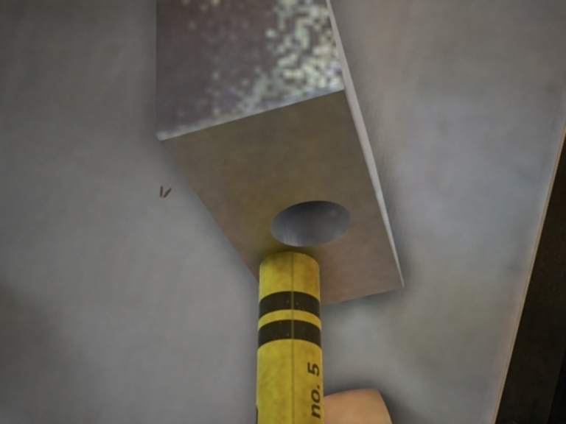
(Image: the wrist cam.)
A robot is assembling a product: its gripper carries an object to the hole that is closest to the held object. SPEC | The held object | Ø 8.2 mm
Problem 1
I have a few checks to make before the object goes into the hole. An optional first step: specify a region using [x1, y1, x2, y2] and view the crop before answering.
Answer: [160, 120, 460, 420]
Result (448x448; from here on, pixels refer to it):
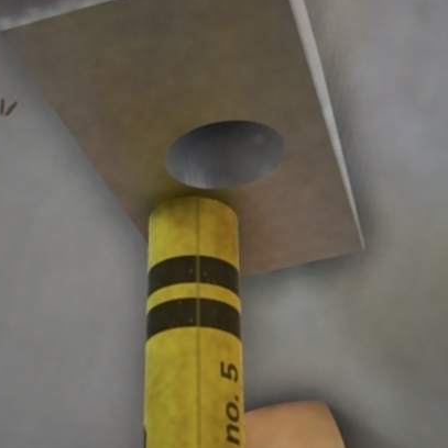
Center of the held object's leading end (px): (193, 217)
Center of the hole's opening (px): (225, 156)
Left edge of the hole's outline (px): (164, 164)
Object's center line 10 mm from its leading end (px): (193, 316)
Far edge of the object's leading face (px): (197, 238)
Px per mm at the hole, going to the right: 11.7
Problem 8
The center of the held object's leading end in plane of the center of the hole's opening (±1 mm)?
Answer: Yes
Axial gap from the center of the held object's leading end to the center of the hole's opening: 0.5 mm
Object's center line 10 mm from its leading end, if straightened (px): (206, 316)
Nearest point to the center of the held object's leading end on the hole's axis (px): (226, 161)
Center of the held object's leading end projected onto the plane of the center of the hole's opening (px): (192, 212)
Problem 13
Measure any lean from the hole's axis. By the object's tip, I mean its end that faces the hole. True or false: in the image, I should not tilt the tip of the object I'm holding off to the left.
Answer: False
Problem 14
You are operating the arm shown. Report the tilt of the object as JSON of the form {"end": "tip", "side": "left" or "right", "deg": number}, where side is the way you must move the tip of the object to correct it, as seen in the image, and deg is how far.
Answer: {"end": "tip", "side": "left", "deg": 6}
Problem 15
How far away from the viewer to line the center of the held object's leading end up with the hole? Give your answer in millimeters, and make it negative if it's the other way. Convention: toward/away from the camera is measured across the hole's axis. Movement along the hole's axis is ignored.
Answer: -8.8
